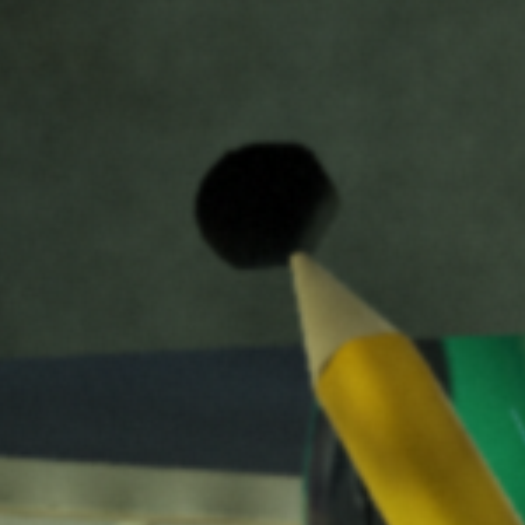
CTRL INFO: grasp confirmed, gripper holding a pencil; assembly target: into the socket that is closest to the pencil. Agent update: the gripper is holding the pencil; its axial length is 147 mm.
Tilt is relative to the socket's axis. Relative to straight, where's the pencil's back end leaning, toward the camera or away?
It's leaning away from the camera.
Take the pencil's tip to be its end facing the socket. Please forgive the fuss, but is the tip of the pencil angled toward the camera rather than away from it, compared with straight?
Yes
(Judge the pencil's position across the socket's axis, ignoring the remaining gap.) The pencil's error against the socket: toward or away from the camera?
Toward
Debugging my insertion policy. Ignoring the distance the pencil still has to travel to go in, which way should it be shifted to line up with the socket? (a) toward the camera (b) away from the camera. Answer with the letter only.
b
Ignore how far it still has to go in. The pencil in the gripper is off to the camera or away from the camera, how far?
To the camera, 3 mm.
